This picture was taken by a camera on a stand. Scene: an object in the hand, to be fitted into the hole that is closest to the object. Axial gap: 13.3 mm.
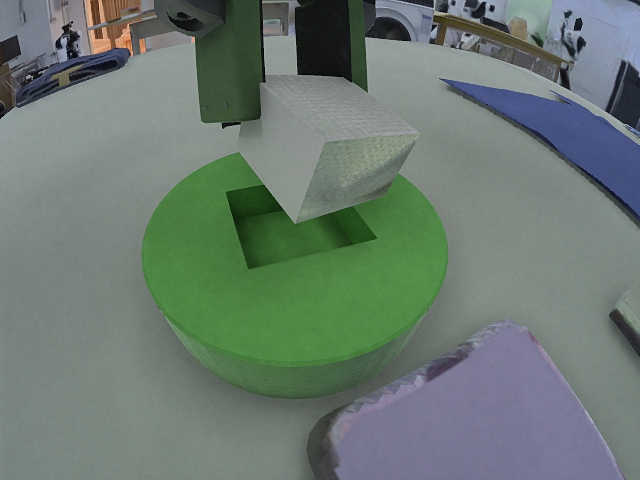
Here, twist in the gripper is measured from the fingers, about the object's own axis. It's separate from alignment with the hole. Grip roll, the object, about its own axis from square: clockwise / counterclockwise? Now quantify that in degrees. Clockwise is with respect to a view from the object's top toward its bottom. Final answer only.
Clockwise, 3 deg

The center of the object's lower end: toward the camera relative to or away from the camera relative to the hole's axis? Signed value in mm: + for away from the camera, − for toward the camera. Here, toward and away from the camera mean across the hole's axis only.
1

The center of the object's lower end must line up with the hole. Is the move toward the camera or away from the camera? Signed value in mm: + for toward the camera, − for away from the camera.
1

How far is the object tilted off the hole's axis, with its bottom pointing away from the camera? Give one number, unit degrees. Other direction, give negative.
6

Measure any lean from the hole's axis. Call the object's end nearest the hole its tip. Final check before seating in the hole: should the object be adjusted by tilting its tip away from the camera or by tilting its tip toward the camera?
It should be adjusted by tilting its tip 6° toward the camera.

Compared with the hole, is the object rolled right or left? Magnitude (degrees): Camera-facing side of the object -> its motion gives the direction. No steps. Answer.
Right, 16 deg

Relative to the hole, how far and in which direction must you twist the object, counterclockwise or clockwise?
Twist it 16° clockwise.
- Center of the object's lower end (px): (311, 171)
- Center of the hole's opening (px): (294, 212)
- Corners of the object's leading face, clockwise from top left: (237, 148), (326, 136), (383, 196), (290, 225)
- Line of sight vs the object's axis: 54 deg
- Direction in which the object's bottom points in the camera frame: [-0.30, 0.61, 0.74]
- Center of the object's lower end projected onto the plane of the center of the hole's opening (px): (310, 211)
